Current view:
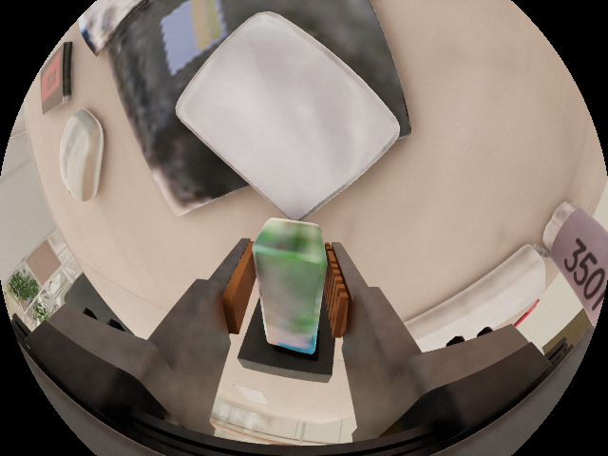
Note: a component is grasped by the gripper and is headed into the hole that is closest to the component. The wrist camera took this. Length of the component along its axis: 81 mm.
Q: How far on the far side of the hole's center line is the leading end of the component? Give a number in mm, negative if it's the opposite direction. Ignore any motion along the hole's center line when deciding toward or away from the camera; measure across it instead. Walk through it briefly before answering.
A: Leading end at (293, 336), hole at (297, 342)
Gap along the axis ≈ 10.9 mm
Pushed straight in, it lands at (293, 342)
Its miss has a component of 0.4 px nearer to the camera
Scale that way ≈ 1.27 px/mm
Offset = 0.4 / 1.27 = 0.3 mm
Answer: -0.3
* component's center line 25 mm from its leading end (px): (292, 315)
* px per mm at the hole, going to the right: 1.5
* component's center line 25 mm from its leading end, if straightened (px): (292, 316)
